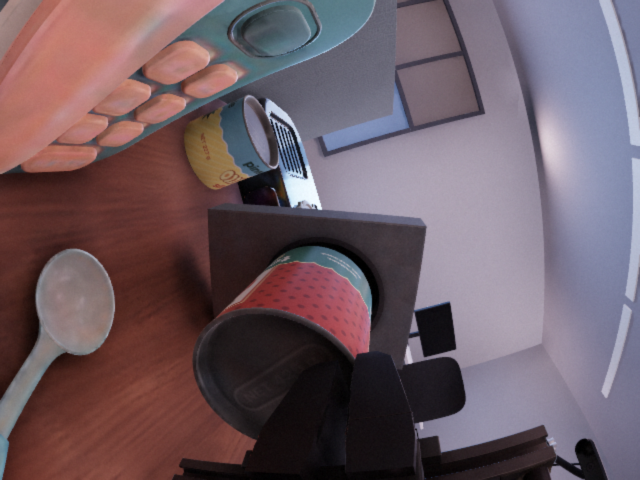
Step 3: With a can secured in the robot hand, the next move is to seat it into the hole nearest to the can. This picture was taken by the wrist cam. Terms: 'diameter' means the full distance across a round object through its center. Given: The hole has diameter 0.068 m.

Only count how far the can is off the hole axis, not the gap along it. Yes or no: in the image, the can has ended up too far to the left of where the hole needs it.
Yes

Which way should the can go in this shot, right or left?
It should go right.

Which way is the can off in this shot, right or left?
It's off to the left.
